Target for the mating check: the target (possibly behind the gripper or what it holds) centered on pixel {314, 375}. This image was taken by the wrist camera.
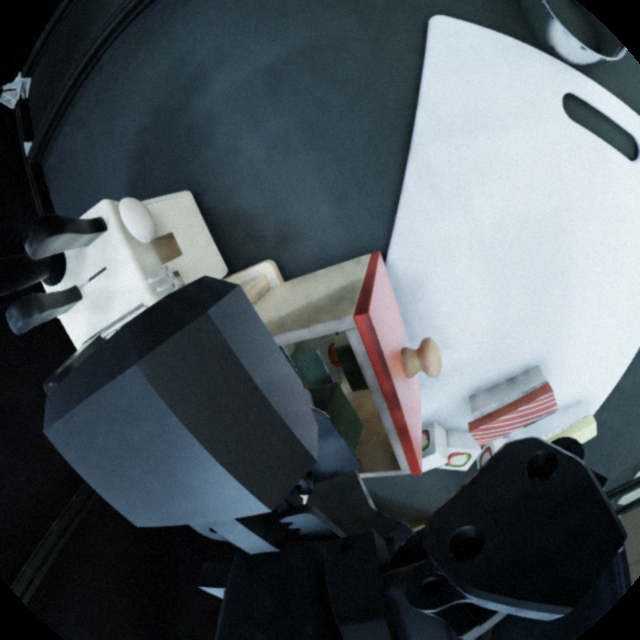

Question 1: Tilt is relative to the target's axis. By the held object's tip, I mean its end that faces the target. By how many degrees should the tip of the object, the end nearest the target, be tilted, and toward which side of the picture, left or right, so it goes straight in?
5° to the left

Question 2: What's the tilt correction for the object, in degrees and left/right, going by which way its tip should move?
5° left

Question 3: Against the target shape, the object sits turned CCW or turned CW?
CCW

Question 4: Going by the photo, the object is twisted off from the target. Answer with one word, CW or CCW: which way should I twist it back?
CW

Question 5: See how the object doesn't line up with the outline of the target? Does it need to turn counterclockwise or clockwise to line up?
clockwise

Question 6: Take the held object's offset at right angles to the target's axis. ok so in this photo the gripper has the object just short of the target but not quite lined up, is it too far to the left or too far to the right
too far to the right
